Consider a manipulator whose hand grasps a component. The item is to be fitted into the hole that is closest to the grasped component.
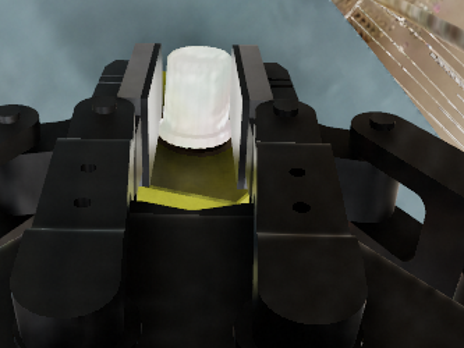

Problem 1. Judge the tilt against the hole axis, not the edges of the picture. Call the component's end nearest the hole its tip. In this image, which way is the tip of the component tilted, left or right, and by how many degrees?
Right, 6.4 degrees
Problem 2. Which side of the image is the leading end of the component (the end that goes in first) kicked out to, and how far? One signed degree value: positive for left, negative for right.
-6.4°
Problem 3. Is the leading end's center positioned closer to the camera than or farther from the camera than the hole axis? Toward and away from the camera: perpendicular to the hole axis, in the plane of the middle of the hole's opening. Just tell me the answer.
closer
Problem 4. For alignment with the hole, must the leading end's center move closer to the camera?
no
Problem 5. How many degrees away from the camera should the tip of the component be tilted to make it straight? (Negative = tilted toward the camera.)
14.5°
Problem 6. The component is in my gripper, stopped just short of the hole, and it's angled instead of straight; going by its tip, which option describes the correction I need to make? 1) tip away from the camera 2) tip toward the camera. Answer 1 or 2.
1
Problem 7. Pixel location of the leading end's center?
[195, 134]
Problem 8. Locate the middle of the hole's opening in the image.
[193, 128]
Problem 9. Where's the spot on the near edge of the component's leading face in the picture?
[191, 150]
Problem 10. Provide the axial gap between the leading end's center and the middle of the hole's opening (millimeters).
3.9
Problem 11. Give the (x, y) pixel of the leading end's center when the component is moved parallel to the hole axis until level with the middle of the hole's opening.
[193, 145]
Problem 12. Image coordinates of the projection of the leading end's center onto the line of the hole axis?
[195, 117]
